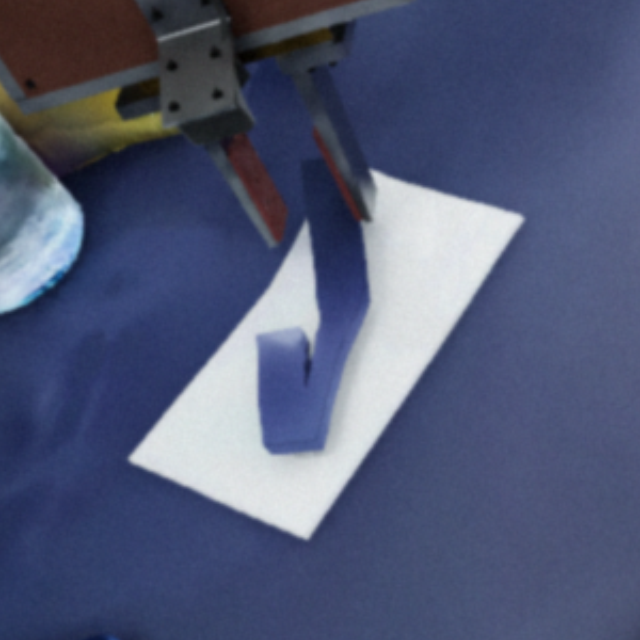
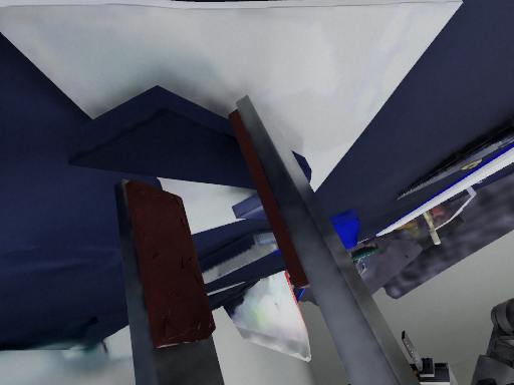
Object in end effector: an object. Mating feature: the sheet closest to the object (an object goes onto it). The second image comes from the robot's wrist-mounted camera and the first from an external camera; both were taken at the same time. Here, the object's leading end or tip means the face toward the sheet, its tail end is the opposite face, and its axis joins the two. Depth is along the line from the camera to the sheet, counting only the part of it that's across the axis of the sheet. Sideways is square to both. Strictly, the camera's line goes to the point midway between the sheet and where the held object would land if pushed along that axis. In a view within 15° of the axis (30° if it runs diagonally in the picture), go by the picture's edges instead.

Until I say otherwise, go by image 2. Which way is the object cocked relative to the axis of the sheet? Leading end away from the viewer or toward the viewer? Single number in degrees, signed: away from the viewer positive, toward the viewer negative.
-1

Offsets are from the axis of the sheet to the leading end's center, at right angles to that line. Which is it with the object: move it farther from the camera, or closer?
Move it farther from the camera, 8.0 mm.

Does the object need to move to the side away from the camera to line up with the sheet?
Yes
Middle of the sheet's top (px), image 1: (326, 327)
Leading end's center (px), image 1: (322, 298)
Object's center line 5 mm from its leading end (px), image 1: (317, 290)
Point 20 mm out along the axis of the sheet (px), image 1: (302, 293)
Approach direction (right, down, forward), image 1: [0.32, 0.55, 0.77]
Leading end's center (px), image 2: (257, 177)
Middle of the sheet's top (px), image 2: (255, 167)
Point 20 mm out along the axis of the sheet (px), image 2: (270, 207)
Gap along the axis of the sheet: 7.9 mm
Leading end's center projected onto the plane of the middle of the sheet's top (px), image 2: (251, 161)
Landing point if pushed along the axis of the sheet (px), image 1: (331, 311)

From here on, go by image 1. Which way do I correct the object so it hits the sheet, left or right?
left

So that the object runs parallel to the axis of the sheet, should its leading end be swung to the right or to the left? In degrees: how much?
1° right

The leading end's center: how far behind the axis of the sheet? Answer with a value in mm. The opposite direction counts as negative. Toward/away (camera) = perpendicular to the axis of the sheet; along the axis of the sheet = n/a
6.0
